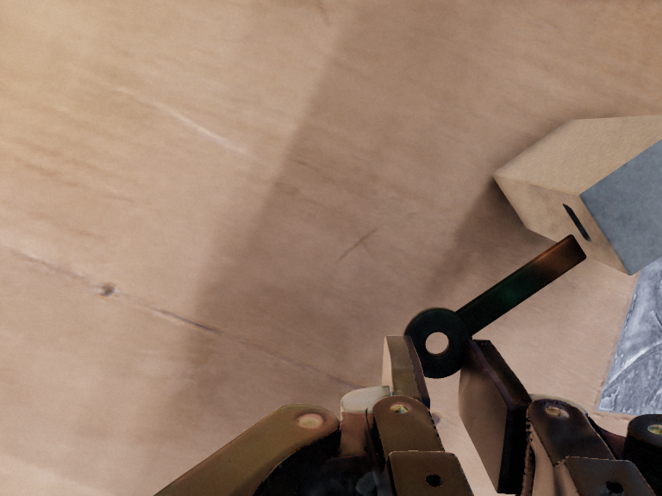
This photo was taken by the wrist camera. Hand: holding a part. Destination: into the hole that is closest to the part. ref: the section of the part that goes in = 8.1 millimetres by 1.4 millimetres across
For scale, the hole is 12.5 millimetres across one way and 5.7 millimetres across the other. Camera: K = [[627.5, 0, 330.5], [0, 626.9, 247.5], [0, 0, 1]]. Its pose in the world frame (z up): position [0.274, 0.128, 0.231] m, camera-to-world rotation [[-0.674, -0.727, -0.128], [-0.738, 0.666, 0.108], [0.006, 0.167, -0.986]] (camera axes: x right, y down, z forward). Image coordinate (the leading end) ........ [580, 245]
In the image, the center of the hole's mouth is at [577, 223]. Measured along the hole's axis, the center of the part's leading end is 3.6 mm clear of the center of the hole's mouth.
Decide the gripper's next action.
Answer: Shift the part 5 mm up in the image and 3 mm away from the camera. Then push it straight in.

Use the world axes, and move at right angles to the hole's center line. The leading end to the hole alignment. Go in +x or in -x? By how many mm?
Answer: 4 mm +x

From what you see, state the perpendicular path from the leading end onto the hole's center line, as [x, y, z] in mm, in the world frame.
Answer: [3.9, -0.5, -4.5]

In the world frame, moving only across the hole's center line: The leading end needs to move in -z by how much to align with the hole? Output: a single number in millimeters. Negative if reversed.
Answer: 4

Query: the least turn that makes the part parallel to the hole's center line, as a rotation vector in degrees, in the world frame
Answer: [1, 0, -1]

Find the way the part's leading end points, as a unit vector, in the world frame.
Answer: [-0.10, -0.99, 0.01]
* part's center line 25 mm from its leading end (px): [500, 300]
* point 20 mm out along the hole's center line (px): [514, 265]
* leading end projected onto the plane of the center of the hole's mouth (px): [592, 237]
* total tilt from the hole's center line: 1 degree
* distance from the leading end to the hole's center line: 6 mm
